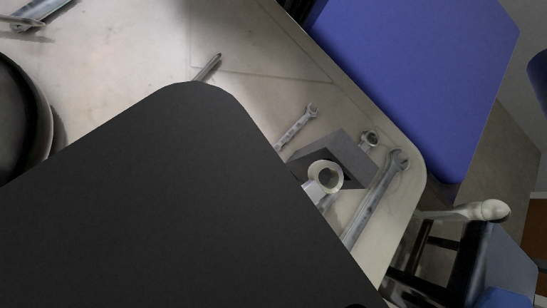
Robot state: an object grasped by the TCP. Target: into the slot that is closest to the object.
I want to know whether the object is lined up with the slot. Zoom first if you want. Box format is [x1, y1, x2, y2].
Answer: [290, 120, 400, 230]
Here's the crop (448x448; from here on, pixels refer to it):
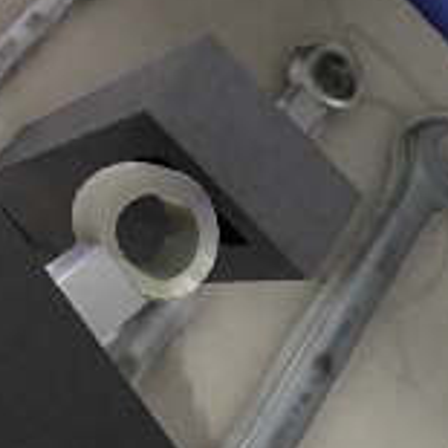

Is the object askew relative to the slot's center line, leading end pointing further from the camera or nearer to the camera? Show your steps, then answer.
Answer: If it were straight, the object would be seen about 60° from end-on
It's seen about 67° from end-on
Its rear end leans 67 - 60 = 7° further from the camera, so its leading end points nearer to the camera
Answer: nearer

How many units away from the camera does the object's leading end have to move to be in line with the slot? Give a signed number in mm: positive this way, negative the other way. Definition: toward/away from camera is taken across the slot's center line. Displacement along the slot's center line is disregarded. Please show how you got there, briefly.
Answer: Leading end at (196, 189), slot at (189, 201)
Gap along the axis ≈ 6.6 mm
Pushed straight in, it lands at (215, 162)
Its miss has a component of 46.7 px nearer to the camera
Scale that way ≈ 2.79 px/mm
Offset = 46.7 / 2.79 = 16.7 mm
Answer: 16.7

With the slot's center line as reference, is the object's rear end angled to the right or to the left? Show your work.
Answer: Leading end at (196, 189)
20 mm back along its center line: (108, 261)
If it were straight, that would be at (131, 277)
The difference has a component of 28.0 px to the left
At about 6.36 px/mm, that's 28.0 / 6.36 = 4.4 mm
Its rear end leans asin(4.4 / 20) = 13° that way, so its leading end points to the right
Answer: left

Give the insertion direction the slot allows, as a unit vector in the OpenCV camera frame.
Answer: [0.64, -0.68, 0.35]

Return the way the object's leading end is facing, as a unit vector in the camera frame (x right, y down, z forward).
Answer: [0.79, -0.58, 0.19]

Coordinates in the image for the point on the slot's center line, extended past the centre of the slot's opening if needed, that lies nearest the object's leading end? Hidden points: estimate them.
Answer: (171, 226)
